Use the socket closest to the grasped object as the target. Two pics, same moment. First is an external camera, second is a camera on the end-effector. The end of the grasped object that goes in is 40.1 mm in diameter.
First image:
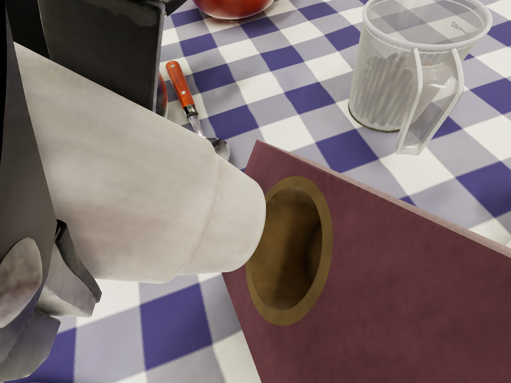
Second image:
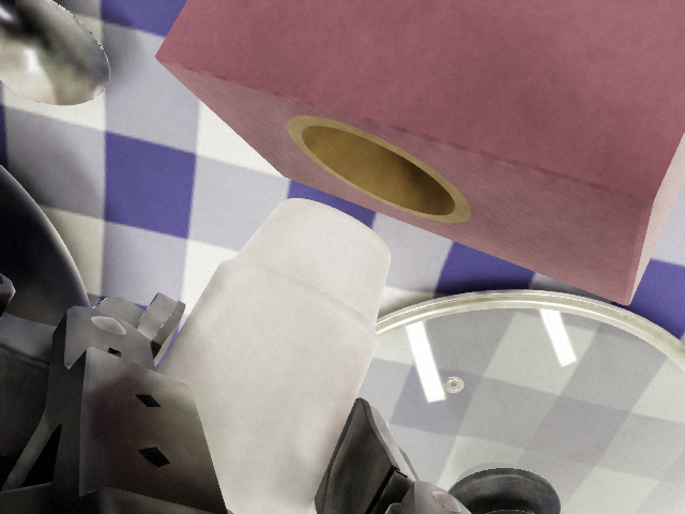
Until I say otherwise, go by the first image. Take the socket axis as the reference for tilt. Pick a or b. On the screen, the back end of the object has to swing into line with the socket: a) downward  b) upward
a
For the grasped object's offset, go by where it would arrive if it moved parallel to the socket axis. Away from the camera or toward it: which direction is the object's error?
Toward the camera.
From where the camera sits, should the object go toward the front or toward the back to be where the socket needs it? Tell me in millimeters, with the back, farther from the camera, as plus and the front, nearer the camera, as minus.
+1.3 mm
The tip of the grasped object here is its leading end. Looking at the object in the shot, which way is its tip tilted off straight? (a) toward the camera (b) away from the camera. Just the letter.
b
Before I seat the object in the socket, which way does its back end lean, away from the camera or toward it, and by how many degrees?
Toward the camera, by 6 degrees.
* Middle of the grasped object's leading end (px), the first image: (240, 224)
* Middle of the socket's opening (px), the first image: (279, 244)
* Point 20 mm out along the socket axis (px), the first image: (226, 235)
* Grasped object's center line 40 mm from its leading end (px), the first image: (97, 183)
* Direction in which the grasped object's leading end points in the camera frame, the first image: [0.80, 0.31, 0.52]
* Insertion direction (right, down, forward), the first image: [0.86, 0.25, 0.44]
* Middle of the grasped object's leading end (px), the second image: (338, 226)
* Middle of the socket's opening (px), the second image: (376, 173)
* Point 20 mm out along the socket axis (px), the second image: (339, 246)
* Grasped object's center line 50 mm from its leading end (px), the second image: (236, 428)
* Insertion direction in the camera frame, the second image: [0.46, -0.88, 0.12]
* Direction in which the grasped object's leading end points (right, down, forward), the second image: [0.43, -0.87, 0.24]
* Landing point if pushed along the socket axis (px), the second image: (369, 165)
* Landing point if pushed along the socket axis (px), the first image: (283, 233)
